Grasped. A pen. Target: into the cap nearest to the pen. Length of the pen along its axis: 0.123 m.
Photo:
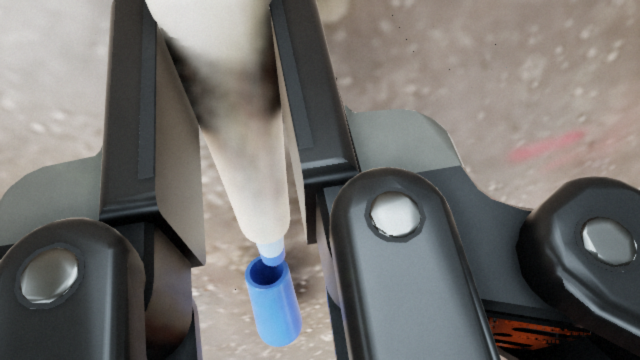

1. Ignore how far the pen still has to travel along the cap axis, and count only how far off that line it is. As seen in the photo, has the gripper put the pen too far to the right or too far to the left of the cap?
It has put it too far to the right.

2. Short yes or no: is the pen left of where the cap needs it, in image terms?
No

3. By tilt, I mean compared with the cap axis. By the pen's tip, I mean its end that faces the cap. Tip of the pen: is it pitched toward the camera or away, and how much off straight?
Away, 13°

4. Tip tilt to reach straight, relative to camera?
13° toward the camera.

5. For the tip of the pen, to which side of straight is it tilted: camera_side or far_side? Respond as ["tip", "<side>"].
["tip", "far_side"]
